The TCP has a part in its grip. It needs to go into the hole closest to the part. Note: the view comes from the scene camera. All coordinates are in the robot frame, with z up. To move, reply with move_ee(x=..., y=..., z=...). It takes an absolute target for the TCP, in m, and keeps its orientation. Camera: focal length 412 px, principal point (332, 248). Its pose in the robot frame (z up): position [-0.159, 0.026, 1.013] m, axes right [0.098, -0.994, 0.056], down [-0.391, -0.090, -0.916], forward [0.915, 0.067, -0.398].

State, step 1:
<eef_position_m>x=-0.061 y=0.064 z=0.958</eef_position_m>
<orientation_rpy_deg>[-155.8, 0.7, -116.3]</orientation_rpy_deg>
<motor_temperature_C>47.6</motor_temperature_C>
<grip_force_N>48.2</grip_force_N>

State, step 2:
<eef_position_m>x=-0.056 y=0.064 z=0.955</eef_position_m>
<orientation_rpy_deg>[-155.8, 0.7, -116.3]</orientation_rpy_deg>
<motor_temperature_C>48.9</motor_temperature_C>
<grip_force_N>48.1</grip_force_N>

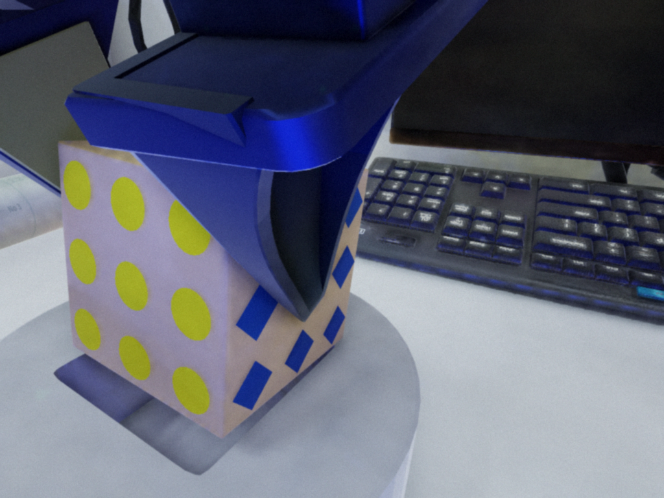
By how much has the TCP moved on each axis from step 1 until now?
x=0.005 y=0.000 z=-0.003
